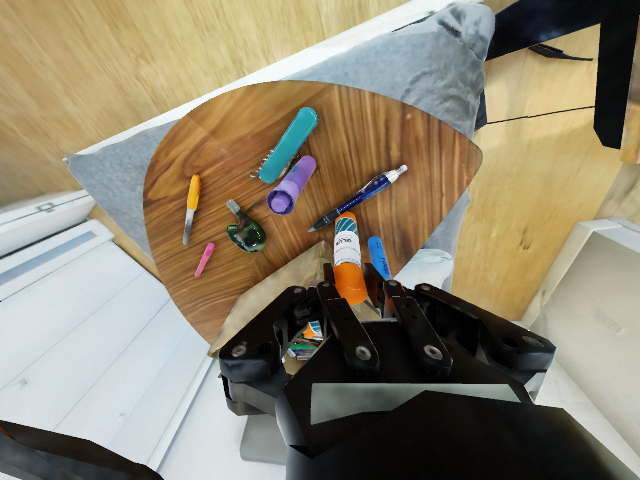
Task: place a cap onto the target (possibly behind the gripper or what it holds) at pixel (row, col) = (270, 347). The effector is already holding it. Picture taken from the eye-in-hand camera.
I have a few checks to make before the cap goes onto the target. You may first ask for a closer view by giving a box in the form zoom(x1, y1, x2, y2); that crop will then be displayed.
zoom(290, 210, 390, 310)
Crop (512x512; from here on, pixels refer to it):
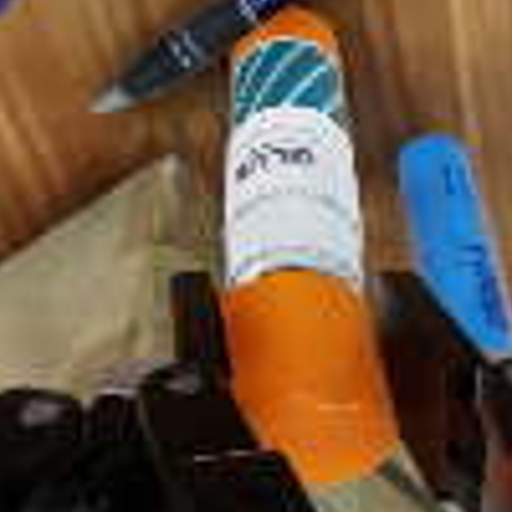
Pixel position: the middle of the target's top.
(296, 310)
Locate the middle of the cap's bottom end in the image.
(287, 319)
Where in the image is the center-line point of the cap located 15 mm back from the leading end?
(298, 393)
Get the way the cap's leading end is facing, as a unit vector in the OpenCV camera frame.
[-0.03, -0.68, 0.73]
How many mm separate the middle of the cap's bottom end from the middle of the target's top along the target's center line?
4.3 mm
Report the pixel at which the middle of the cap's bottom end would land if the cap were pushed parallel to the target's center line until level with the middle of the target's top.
(286, 302)
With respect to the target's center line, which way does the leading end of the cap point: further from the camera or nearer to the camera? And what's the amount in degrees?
10 deg nearer
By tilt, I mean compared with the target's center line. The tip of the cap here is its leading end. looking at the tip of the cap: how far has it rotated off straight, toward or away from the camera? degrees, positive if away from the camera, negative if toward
-10°
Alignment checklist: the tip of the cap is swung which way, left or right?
left
